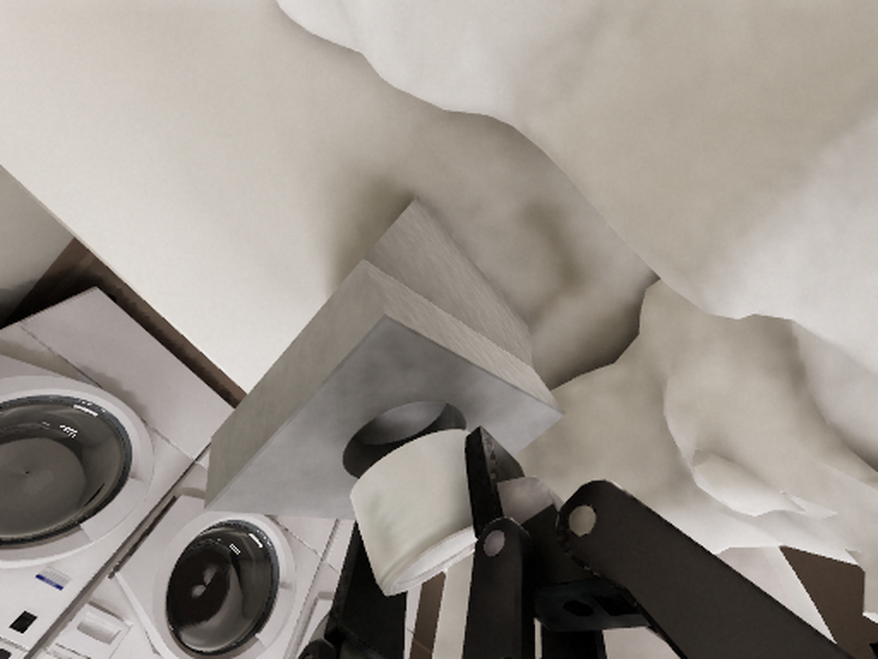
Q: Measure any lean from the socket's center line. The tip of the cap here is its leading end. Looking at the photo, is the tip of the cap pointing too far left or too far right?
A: It's pointing too far left.

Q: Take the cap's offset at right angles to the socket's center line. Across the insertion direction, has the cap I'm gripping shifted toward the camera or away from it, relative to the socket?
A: It has shifted toward the camera.

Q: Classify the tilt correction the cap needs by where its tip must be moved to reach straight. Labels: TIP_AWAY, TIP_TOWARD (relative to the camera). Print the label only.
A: TIP_AWAY

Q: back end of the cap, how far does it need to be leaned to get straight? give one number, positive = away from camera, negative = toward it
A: -8°
